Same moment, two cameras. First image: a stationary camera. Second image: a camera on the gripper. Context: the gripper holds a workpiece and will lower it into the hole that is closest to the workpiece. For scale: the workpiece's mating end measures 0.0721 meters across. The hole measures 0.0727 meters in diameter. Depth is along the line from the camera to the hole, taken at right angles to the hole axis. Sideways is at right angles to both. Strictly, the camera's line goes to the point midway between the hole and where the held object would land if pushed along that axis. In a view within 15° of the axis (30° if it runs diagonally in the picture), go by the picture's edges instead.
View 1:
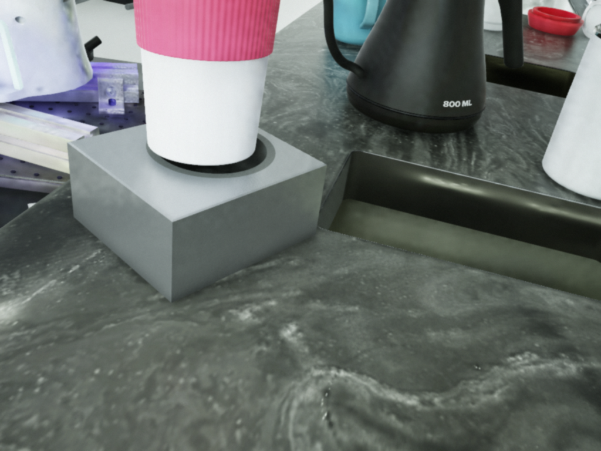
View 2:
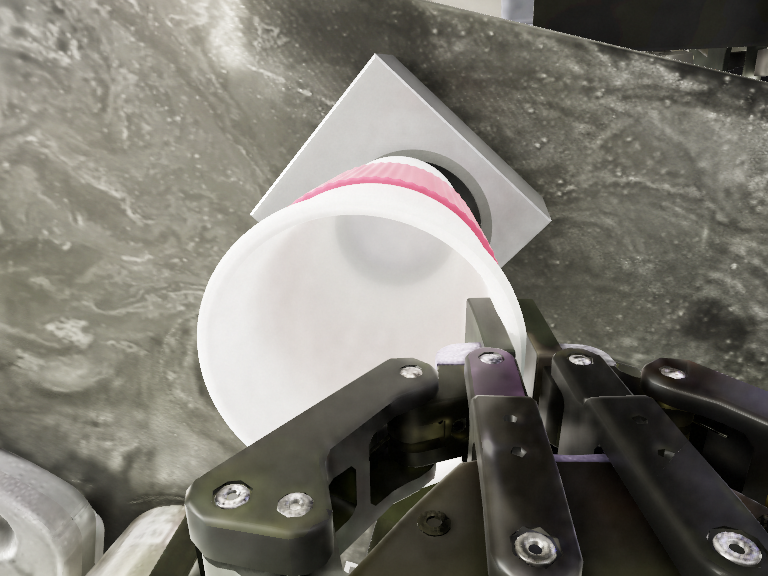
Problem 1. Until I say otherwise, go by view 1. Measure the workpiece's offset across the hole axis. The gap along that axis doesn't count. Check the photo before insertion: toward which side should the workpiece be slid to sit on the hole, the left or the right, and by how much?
The right, 6.3 mm
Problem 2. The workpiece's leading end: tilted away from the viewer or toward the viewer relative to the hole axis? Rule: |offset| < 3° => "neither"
Toward
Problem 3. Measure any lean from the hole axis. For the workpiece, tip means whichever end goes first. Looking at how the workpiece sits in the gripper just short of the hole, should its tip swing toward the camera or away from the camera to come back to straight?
Its tip should swing 5.0° away from the camera.
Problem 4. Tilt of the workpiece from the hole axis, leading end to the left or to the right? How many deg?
Right, 0.2°
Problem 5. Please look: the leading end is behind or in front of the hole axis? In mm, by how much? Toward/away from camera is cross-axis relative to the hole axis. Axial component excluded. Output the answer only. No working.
In front, 7.0 mm
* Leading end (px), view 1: [202, 145]
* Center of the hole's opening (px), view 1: [211, 147]
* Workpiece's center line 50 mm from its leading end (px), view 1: [205, 67]
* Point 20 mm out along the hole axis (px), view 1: [213, 118]
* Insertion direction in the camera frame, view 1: [-0.12, 0.84, 0.53]
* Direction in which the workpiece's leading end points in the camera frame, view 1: [-0.11, 0.88, 0.46]
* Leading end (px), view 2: [397, 220]
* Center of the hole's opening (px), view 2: [413, 228]
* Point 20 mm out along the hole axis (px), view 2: [408, 239]
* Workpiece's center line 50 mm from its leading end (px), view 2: [390, 247]
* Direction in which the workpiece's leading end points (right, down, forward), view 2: [0.09, -0.35, 0.93]
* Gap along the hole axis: 3.9 mm
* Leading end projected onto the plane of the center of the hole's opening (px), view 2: [398, 218]
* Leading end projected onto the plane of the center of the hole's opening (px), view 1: [201, 151]
